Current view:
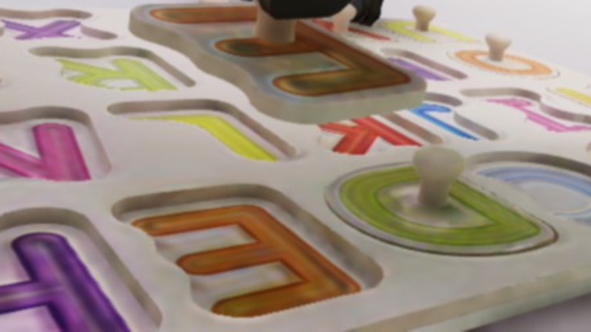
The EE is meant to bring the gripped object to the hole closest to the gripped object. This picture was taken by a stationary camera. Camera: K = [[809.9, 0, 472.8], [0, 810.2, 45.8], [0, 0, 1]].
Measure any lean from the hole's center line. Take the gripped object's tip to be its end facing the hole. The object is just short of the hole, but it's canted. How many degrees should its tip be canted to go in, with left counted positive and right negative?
-3°

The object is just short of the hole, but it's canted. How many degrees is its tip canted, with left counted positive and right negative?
+3°

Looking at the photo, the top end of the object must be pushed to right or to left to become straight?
left

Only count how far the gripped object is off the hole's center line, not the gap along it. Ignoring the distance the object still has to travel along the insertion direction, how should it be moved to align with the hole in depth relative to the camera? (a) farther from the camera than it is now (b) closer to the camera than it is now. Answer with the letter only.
a

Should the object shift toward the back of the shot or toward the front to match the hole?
Toward the back

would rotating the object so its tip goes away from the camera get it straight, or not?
no

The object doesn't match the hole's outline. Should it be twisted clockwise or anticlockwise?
clockwise

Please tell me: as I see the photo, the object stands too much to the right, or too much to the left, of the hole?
Too much to the right

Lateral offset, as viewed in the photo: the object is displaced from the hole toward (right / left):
Right
